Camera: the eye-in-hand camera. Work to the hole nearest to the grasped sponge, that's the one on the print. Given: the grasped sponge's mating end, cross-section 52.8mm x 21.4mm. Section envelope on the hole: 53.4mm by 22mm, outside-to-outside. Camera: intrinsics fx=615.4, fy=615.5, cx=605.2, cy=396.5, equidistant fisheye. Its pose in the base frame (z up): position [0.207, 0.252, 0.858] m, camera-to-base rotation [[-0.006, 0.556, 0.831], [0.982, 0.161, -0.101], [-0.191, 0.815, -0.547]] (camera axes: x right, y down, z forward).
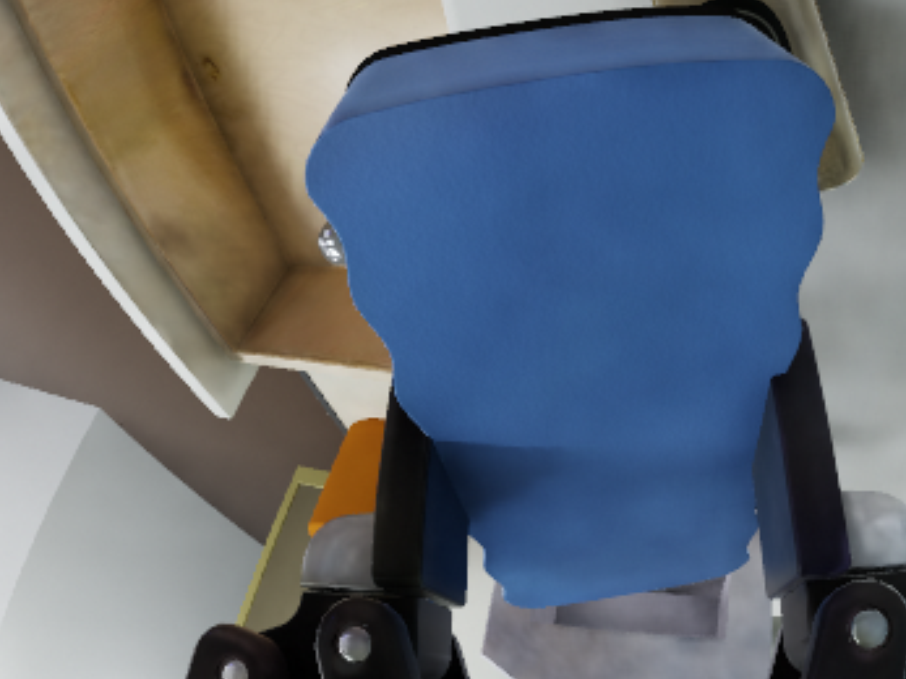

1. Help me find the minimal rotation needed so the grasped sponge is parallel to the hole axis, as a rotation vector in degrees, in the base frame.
[-1, 7, -1]
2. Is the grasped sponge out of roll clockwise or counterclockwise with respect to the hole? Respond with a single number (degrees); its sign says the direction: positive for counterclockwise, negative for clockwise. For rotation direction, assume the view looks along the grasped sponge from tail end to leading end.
+16
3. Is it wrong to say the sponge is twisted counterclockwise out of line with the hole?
No
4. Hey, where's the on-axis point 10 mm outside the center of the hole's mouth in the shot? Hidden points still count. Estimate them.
(629, 582)
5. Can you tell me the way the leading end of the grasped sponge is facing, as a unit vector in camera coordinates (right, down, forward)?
[0.08, 0.66, 0.75]
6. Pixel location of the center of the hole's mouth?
(630, 593)
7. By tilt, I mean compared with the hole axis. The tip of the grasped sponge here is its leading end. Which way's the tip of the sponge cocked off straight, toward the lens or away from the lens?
Toward
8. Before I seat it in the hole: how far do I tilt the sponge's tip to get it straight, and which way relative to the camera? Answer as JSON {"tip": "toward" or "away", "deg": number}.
{"tip": "away", "deg": 7}
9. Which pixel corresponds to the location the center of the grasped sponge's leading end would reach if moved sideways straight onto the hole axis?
(624, 551)
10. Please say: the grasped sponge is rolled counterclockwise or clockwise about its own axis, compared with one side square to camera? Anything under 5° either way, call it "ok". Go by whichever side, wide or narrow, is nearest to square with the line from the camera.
ok
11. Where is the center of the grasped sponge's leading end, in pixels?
(623, 552)
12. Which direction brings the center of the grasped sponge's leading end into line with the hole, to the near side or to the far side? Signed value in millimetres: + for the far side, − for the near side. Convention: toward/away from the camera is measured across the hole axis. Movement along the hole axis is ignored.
+0.1
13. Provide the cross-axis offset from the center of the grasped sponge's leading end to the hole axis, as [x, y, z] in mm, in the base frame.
[0.0, 0.2, -0.2]
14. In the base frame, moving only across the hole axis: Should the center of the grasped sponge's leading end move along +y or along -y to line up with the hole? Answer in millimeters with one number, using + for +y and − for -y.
+0.2
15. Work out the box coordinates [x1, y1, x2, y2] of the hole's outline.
[528, 548, 730, 638]
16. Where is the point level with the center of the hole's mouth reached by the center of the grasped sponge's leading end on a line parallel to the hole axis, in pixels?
(630, 593)
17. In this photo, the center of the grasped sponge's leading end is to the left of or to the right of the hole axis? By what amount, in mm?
0.2 mm left
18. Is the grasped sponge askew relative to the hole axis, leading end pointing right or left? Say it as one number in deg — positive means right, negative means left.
-1
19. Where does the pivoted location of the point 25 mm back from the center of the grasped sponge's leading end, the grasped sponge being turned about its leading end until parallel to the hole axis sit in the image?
(615, 506)
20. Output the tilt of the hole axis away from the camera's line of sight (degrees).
17
